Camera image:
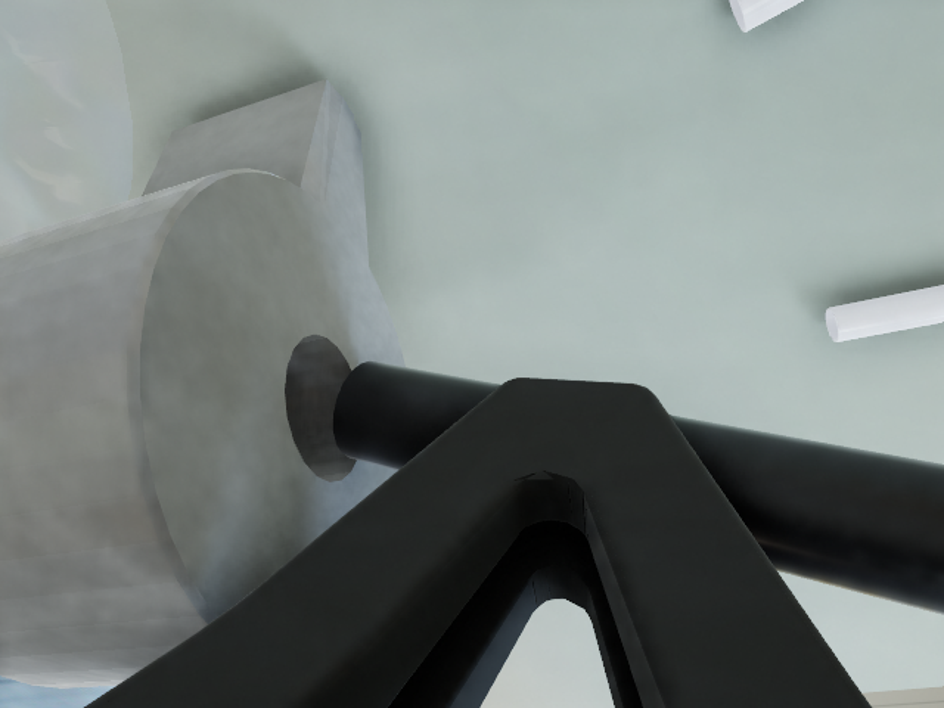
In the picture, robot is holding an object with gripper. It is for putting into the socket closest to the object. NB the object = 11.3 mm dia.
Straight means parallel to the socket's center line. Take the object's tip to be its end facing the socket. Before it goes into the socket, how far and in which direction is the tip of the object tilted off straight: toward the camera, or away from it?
9.7° away from the camera
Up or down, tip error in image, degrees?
Up 18.8°
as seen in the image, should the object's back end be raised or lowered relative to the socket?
it should be raised.
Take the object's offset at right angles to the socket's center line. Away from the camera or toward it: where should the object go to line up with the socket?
Toward it
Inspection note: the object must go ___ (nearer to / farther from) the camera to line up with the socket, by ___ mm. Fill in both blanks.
Nearer to, 3.9 mm
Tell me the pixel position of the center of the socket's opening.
(328, 407)
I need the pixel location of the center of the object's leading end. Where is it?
(364, 409)
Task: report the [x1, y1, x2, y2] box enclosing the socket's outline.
[284, 334, 362, 482]
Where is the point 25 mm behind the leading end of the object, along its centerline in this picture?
(574, 456)
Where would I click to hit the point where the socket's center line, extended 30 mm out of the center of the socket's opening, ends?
(601, 357)
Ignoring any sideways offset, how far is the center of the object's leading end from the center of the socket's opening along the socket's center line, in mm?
2.3 mm
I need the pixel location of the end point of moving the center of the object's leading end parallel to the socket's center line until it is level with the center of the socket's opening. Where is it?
(346, 412)
